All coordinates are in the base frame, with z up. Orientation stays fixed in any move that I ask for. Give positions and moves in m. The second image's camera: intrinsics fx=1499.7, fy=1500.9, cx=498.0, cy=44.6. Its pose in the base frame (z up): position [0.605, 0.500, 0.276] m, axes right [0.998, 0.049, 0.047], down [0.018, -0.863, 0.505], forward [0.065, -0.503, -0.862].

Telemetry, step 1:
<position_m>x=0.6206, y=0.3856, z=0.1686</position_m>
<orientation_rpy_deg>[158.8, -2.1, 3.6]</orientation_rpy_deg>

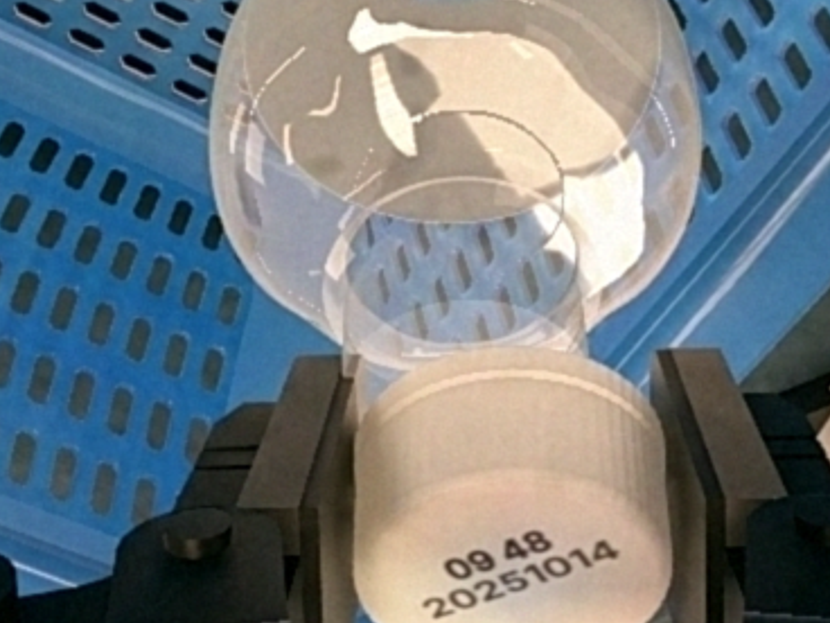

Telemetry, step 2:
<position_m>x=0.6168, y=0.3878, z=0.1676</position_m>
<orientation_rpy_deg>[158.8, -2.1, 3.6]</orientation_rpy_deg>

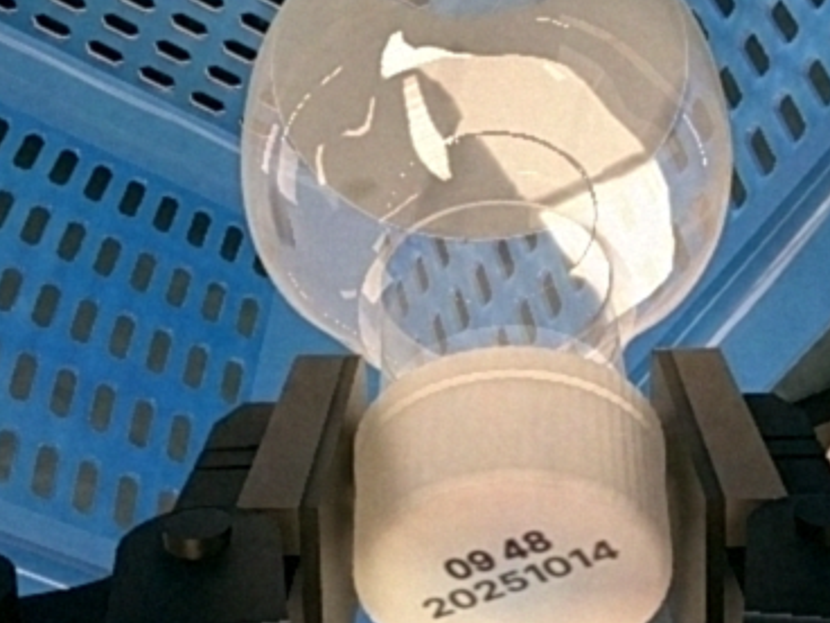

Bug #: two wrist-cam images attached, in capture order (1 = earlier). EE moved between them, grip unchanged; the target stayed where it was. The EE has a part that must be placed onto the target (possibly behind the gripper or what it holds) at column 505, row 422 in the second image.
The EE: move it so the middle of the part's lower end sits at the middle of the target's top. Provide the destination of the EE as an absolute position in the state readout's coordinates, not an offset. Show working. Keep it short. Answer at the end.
Now at x=0.6168, y=0.3878, z=0.1676
Move by x=-0.0004, y=0.0025, z=-0.0017
x: 0.6168 - 0.0004 = 0.6164
y: 0.3878 + 0.0025 = 0.3903
z: 0.1676 - 0.0017 = 0.1659
So: x=0.6164, y=0.3903, z=0.1659
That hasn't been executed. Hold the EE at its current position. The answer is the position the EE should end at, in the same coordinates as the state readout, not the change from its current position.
x=0.6168, y=0.3878, z=0.1676
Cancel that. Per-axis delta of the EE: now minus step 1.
x=-0.0038, y=0.0022, z=-0.0010
